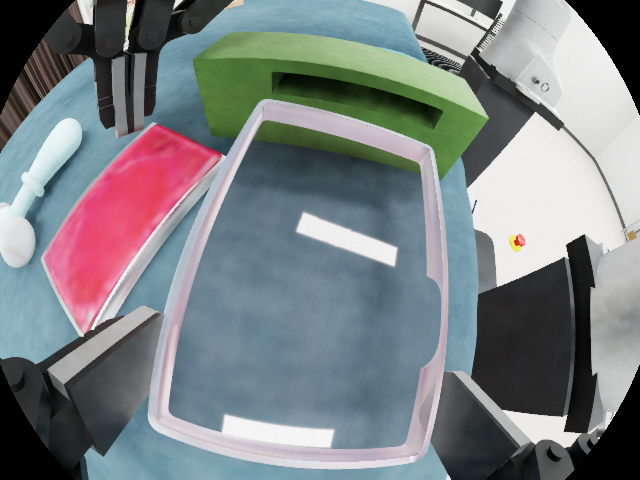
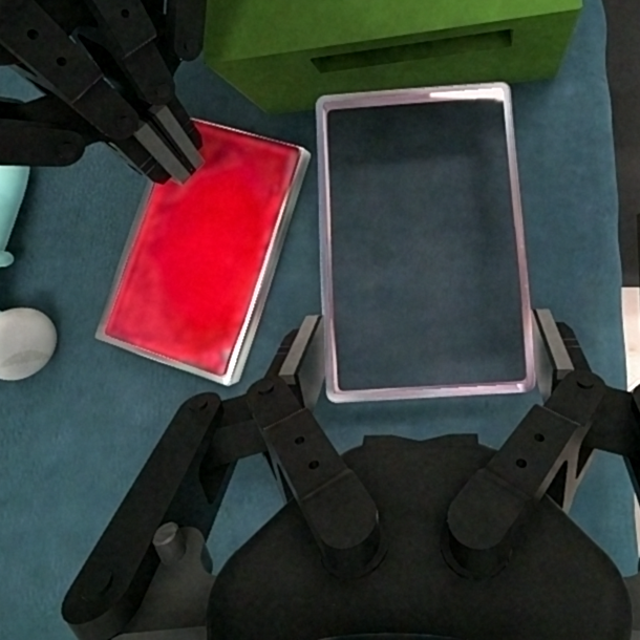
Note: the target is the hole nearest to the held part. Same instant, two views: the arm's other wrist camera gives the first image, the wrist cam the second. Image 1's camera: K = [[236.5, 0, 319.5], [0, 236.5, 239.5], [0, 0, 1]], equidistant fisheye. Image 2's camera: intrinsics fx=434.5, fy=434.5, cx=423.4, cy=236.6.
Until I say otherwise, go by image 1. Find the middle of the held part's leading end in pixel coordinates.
(348, 126)
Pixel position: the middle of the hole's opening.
(358, 96)
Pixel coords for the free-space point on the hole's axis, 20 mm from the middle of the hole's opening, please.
(357, 119)
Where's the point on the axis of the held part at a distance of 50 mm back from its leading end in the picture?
(334, 219)
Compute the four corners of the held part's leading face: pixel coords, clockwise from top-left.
(263, 96), (432, 145), (420, 160), (263, 117)
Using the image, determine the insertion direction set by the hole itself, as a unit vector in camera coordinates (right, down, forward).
[0.15, -0.90, 0.42]
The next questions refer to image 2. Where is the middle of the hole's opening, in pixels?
(411, 52)
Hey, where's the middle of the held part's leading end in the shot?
(412, 93)
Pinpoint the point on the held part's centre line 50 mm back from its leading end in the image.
(419, 207)
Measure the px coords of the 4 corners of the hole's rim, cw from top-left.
(308, 58), (514, 28), (511, 46), (320, 73)
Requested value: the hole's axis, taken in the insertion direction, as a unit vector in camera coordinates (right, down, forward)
[-0.08, -0.99, 0.12]
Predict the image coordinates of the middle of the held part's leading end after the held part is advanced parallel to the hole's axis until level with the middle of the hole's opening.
(410, 64)
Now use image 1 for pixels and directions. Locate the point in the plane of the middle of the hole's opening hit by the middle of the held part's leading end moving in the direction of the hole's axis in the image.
(350, 111)
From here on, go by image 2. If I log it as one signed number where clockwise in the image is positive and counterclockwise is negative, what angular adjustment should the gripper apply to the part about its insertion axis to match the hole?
-4°
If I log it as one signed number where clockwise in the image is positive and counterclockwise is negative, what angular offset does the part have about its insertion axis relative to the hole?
4°
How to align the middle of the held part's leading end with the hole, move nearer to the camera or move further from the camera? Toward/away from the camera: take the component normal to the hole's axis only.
Nearer
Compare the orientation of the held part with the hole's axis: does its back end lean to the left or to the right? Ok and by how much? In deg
Left, 1 degree
